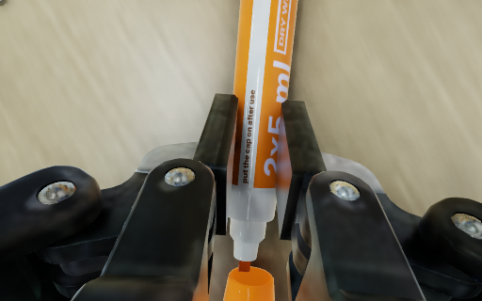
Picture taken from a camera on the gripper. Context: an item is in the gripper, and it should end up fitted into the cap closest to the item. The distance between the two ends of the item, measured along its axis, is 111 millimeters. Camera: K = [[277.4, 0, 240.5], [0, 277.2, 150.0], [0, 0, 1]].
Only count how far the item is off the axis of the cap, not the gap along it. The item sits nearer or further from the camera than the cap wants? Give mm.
Nearer, 2 mm.
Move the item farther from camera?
Yes
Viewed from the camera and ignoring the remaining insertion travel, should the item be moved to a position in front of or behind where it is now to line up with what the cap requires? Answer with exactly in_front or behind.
behind
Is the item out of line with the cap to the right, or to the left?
left
